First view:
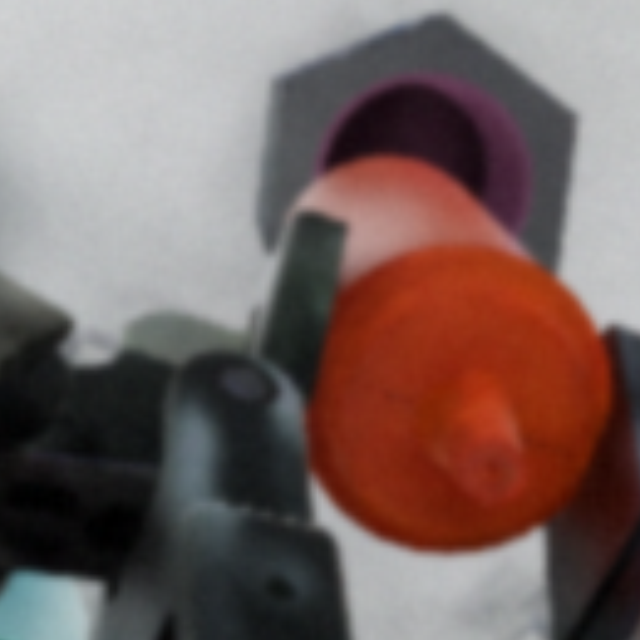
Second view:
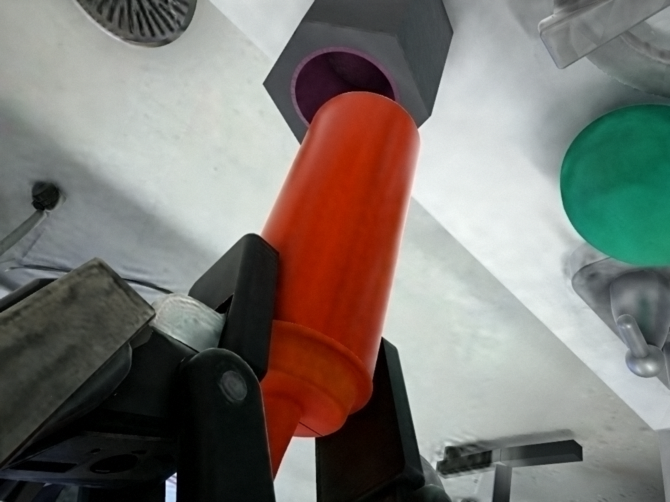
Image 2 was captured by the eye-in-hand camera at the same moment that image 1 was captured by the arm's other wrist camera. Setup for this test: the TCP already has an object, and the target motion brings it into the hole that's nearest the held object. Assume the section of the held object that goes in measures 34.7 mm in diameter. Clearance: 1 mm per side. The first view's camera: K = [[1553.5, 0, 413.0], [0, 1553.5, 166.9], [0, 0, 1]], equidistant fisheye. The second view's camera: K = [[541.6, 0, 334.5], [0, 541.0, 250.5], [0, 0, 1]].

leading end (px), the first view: (384, 262)
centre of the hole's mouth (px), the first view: (424, 183)
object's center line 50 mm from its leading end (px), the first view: (419, 332)
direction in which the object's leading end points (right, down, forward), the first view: [-0.11, -0.12, 0.99]
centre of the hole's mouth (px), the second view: (344, 100)
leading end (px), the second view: (364, 141)
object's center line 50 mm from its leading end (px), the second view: (327, 254)
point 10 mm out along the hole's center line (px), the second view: (336, 116)
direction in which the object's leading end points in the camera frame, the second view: [0.22, -0.70, 0.68]
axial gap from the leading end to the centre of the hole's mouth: 27.8 mm
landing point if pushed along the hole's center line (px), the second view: (383, 92)
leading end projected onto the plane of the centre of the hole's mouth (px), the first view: (367, 243)

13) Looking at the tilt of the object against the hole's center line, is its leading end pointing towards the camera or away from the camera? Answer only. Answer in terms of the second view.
away

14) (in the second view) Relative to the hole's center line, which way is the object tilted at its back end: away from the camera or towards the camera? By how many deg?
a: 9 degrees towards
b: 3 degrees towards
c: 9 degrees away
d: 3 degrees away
b

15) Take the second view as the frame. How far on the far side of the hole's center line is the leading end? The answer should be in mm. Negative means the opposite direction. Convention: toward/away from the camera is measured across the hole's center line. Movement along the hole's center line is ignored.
-9.3

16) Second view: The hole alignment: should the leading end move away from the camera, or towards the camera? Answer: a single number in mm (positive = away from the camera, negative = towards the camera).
9.3

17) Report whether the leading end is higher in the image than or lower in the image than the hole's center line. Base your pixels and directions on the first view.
lower

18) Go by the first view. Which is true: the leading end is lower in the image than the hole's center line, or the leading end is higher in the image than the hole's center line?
lower
